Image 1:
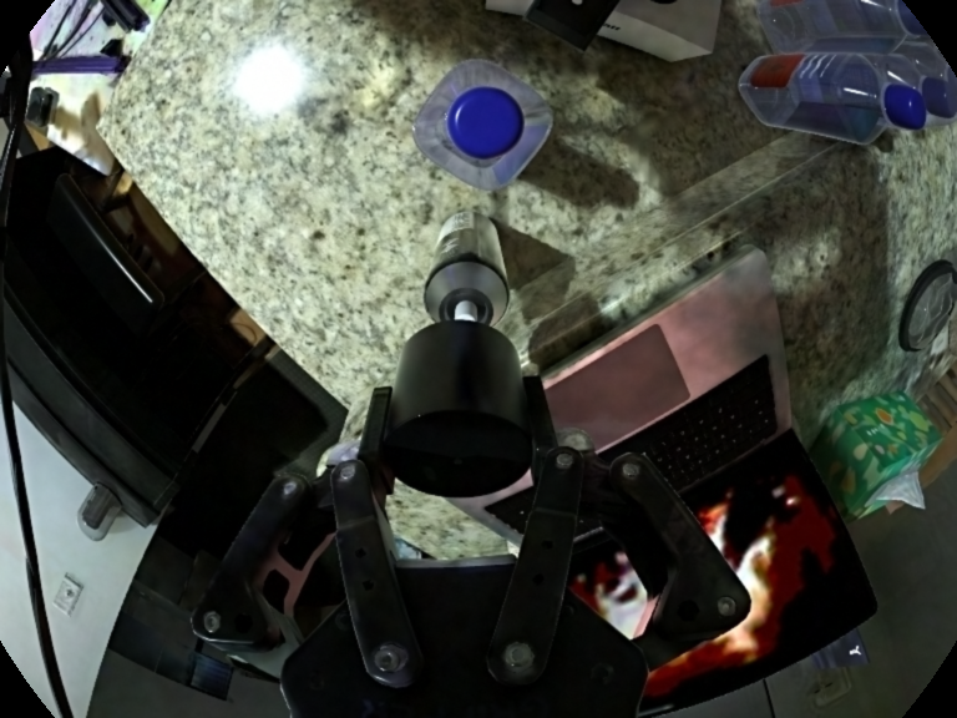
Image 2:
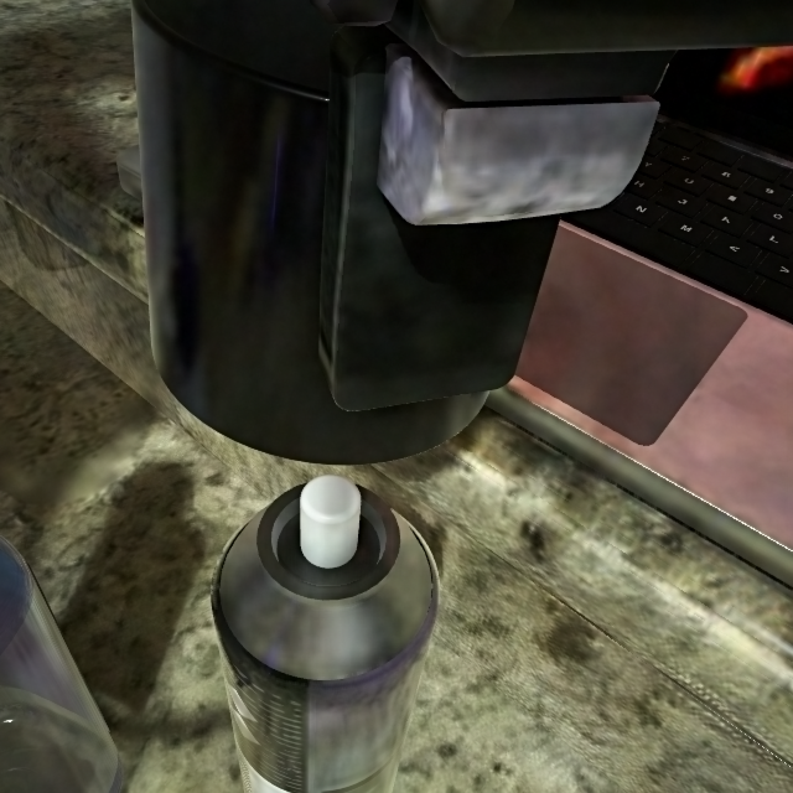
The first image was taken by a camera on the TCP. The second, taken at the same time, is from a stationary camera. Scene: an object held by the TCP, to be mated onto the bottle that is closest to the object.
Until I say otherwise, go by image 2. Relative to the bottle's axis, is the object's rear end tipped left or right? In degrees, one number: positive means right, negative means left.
5
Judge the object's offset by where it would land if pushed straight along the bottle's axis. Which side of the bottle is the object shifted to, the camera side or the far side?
The camera side, 2.5 mm.
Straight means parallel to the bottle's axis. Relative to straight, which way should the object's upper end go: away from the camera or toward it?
Its upper end should go toward the camera.
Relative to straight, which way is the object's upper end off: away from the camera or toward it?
Its upper end is off away from the camera.
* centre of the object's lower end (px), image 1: (459, 370)
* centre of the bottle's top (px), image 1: (465, 325)
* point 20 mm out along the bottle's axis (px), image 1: (465, 345)
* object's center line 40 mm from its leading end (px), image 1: (458, 446)
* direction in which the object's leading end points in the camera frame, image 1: [-0.03, -0.64, 0.77]
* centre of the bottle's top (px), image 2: (330, 494)
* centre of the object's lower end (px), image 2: (328, 339)
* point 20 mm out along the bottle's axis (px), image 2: (333, 425)
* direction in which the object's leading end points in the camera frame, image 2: [-0.17, 0.73, 0.67]
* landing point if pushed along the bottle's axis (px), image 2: (323, 505)
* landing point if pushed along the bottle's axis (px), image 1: (461, 322)
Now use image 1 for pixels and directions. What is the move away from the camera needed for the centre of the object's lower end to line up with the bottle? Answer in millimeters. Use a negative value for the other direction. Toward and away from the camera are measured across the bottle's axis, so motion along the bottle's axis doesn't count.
1.8
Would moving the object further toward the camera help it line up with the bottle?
No
